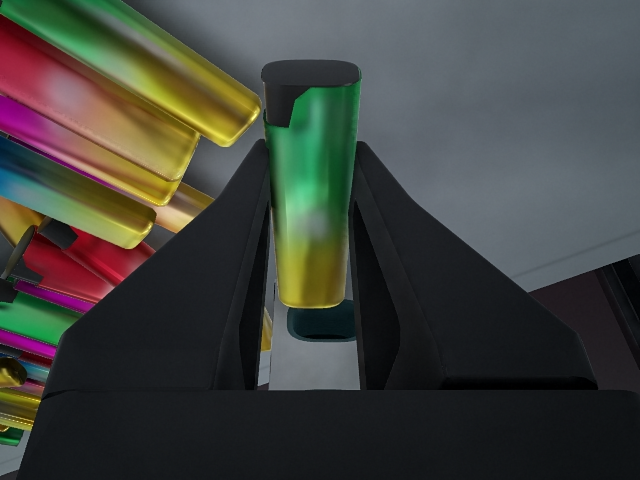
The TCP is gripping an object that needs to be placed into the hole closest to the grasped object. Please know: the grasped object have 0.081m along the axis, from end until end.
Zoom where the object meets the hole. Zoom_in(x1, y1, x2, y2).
zoom_in(140, 20, 470, 350)
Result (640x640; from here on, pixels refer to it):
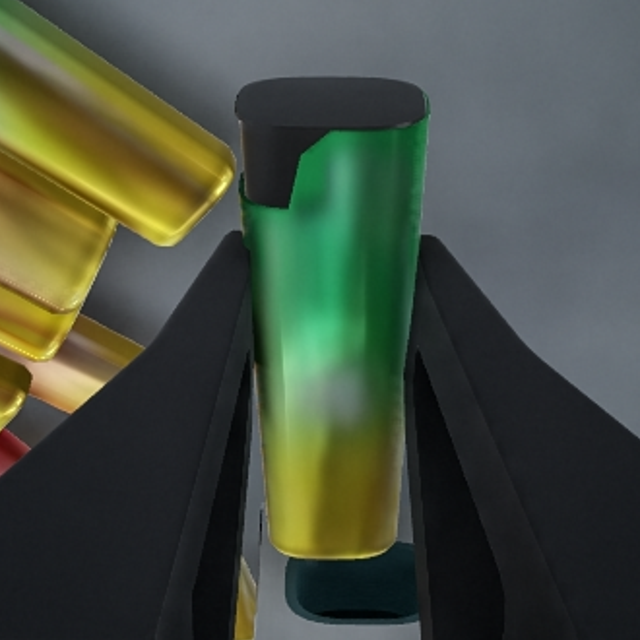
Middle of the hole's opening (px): (363, 581)
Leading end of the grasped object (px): (332, 537)
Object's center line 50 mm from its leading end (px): (331, 313)
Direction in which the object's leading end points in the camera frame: [-0.01, 0.66, 0.75]
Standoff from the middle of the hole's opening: 0.015 m
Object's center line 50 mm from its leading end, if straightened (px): (337, 380)
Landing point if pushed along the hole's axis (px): (331, 568)

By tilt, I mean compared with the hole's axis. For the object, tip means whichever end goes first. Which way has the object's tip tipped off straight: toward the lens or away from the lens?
Toward the lens, by 12°.

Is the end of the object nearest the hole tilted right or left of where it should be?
right

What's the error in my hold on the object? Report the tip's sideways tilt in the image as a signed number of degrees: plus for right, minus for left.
2°

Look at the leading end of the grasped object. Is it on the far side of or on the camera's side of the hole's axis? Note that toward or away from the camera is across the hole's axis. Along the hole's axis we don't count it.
Far side
